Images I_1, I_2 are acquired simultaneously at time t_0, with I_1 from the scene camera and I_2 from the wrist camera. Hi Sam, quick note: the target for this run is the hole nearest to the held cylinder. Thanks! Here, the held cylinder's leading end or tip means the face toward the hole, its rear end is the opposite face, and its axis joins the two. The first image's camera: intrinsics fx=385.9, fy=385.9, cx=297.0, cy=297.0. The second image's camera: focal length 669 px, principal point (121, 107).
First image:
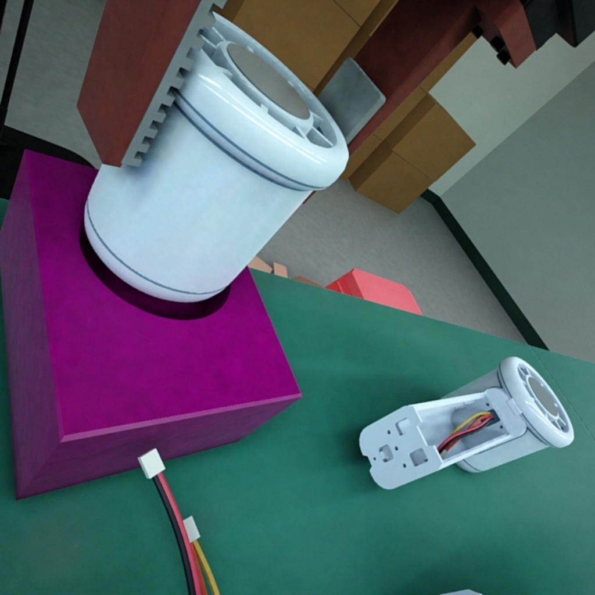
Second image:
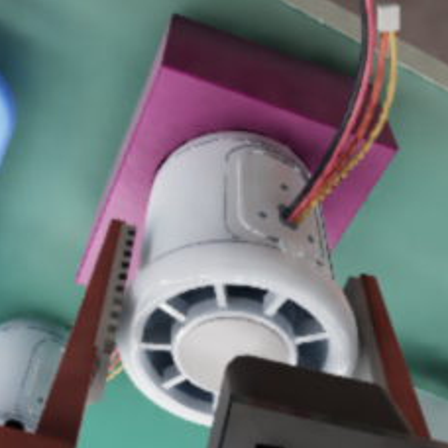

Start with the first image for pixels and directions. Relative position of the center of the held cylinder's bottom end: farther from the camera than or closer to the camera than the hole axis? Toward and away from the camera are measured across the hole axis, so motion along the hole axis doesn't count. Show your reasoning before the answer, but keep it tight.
The first image: leading end at (161, 246), hole at (163, 254)
The second image: leading end at (233, 194), hole at (231, 199)
Let g be the gap along the axis, d the offset away from the first image's camera, and s the offset to the right in the first image
s ≈ -2.1 mm
In the first image it looks 2.0 mm out along the axis: 0.76 g + 0.65 d + 0.01 s = 2.0
In the second image it looks -1.6 mm out along the axis: 0.59 g - 0.43 d + 0.68 s = -1.6
Solving: g = 1.1 mm, d = 1.9 mm
Answer: farther
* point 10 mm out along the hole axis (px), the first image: (177, 234)
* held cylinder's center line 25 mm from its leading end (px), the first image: (197, 193)
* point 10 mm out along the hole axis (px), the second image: (231, 219)
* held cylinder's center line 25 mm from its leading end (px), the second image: (233, 247)
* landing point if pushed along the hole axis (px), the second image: (233, 192)
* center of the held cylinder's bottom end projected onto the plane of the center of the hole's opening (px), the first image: (160, 247)
